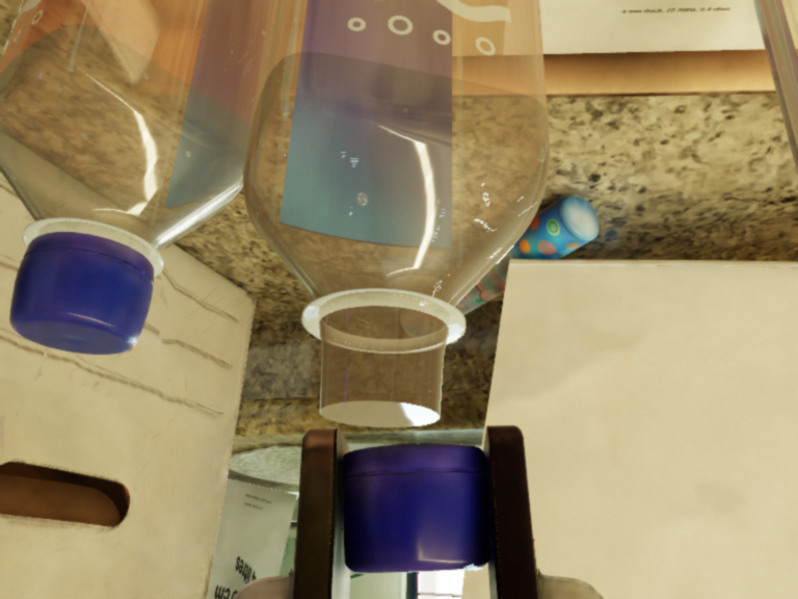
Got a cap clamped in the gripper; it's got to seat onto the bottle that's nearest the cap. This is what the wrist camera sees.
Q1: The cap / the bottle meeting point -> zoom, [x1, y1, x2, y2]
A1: [280, 289, 590, 599]
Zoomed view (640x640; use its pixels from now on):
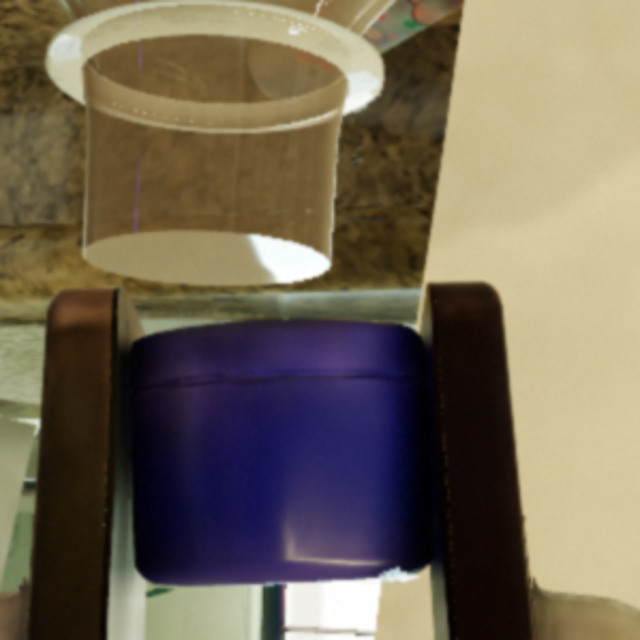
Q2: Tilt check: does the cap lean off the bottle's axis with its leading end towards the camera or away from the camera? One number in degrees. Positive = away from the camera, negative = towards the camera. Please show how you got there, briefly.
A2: If it were straight, the cap would be seen about 81° from end-on
It's seen about 82° from end-on
Its tail end leans 82 - 81 = 1° away from the camera, so its leading end points towards the camera
=> -1
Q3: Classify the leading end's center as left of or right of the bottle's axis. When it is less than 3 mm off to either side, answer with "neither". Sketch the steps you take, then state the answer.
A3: Leading end at (274, 340), bottle at (205, 261)
Gap along the axis ≈ 5.1 mm
Pushed straight on, it lands at (275, 289)
Its miss has a component of 70.9 px right
Scale that way ≈ 10.29 px/mm
Offset = 70.9 / 10.29 = 6.9 mm
=> right
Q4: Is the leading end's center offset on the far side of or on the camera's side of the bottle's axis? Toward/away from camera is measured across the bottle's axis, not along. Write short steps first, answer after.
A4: Leading end at (274, 340), bottle at (205, 261)
Gap along the axis ≈ 5.1 mm
Pushed straight on, it lands at (275, 289)
Its miss has a component of 24.8 px away from the camera
Scale that way ≈ 2.19 px/mm
Offset = 24.8 / 2.19 = 11.3 mm
=> far side
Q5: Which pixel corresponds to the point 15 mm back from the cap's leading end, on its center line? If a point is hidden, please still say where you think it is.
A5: (281, 501)
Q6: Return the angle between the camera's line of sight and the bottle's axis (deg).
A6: 77
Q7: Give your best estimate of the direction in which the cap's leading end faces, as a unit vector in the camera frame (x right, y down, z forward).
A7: [-0.04, -0.93, 0.36]
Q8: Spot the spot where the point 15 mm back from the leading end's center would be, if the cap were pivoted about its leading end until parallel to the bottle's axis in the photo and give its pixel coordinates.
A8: (270, 501)
